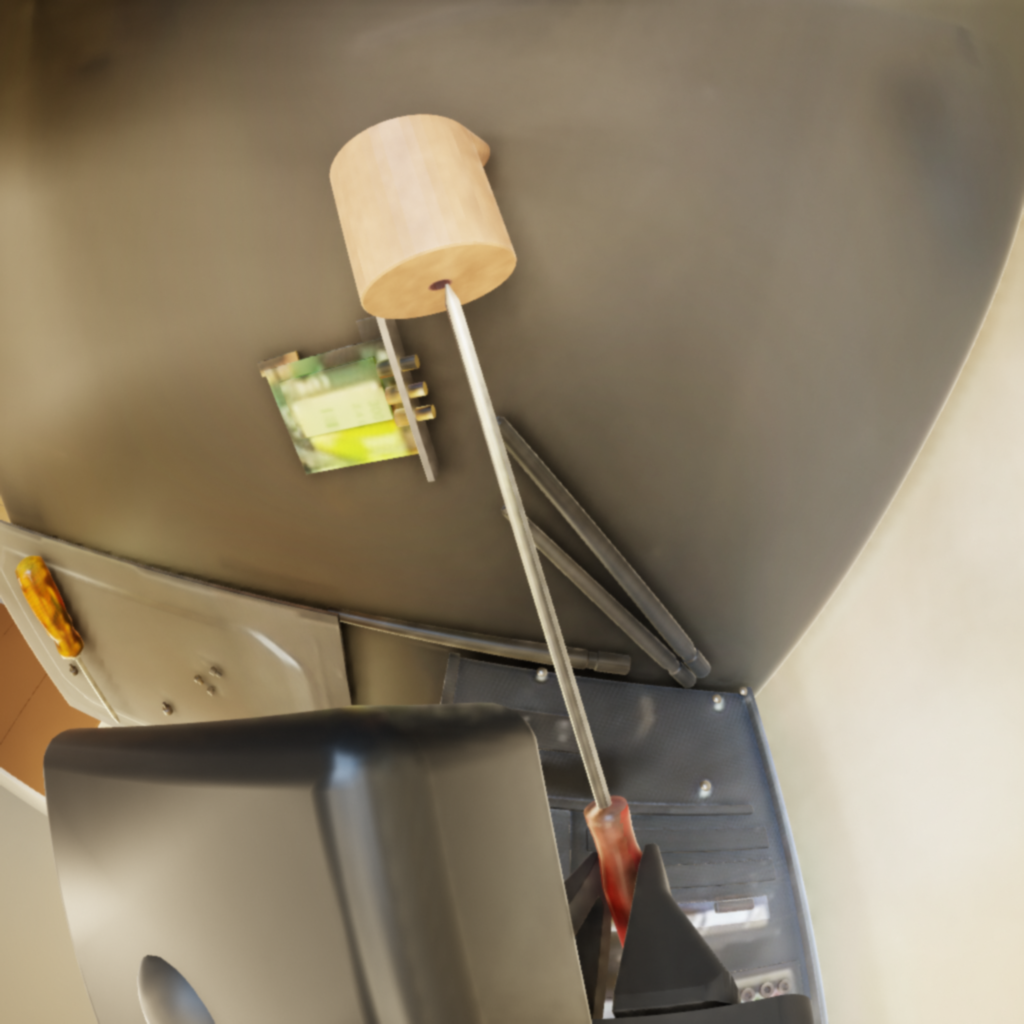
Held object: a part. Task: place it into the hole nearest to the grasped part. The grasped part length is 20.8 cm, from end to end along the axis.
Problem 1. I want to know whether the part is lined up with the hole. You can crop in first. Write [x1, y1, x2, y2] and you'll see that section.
[400, 240, 500, 340]
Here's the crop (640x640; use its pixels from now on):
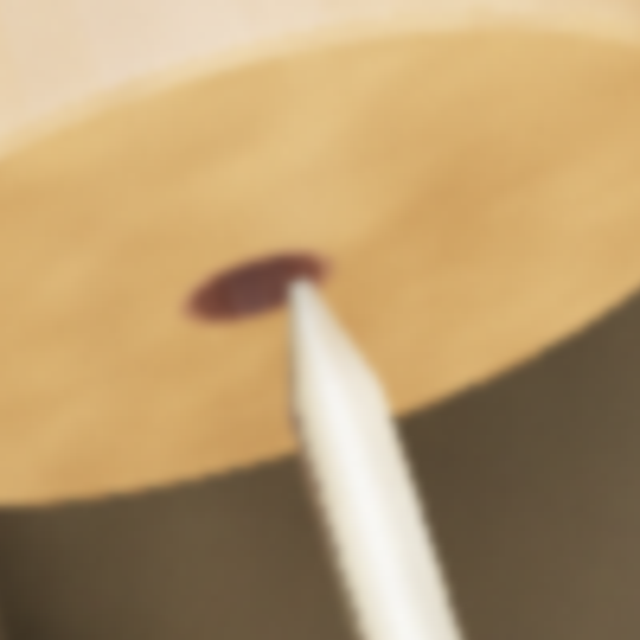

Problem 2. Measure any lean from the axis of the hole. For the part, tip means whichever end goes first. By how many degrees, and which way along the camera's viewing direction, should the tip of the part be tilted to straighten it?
6.0° toward the camera

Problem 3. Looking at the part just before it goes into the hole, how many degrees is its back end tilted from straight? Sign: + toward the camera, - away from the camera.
+6.0°

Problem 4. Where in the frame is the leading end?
[299, 286]

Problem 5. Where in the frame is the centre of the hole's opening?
[257, 287]

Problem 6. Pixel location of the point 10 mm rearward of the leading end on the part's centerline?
[359, 486]

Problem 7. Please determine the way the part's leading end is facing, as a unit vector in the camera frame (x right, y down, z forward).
[-0.29, -0.96, 0.05]

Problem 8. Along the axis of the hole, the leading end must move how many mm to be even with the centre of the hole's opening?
0.5 mm

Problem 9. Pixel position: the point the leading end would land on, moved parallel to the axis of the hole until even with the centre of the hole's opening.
[296, 275]
